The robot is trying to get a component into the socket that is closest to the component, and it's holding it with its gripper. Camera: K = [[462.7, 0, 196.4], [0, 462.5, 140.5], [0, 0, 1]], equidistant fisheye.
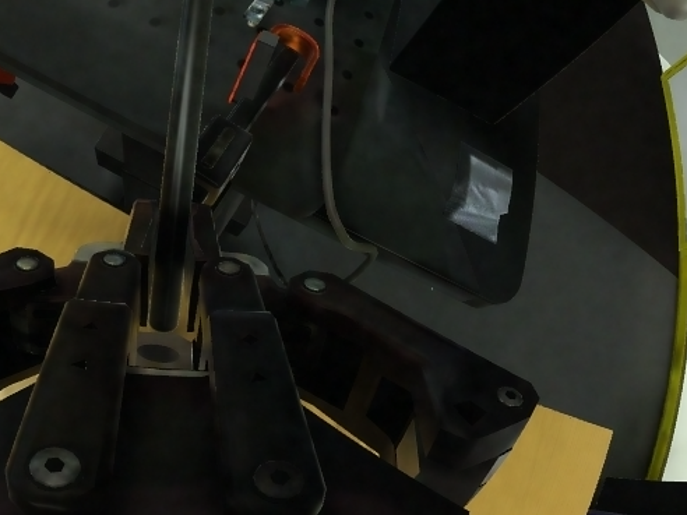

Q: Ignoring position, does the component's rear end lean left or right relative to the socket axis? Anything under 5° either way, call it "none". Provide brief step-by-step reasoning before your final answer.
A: Leading end at (162, 329)
50 mm back along its center line: (178, 181)
If it were straight, that would be at (187, 182)
The difference has a component of 9.3 px left
At about 3.15 px/mm, that's 9.3 / 3.15 = 3.0 mm
Its rear end leans asin(3.0 / 50) = 3° that way, so its leading end points right
Answer: none

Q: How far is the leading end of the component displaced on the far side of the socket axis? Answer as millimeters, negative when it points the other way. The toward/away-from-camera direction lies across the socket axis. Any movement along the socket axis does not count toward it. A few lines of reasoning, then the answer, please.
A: Leading end at (162, 329), socket at (158, 353)
Gap along the axis ≈ 8.7 mm
Pushed straight in, it lands at (158, 352)
Its miss has a component of 0.8 px to the far side
Scale that way ≈ 1.19 px/mm
Offset = 0.8 / 1.19 = 0.7 mm
Answer: 0.7

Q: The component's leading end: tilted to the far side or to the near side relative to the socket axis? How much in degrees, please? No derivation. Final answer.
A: 0°

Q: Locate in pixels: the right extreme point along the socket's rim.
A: (179, 356)

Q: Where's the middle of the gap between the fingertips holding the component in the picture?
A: (172, 230)

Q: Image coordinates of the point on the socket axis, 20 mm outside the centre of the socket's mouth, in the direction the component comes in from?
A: (167, 298)

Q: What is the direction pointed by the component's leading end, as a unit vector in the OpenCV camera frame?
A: [-0.11, 0.99, -0.04]

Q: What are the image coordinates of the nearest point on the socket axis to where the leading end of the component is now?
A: (162, 330)
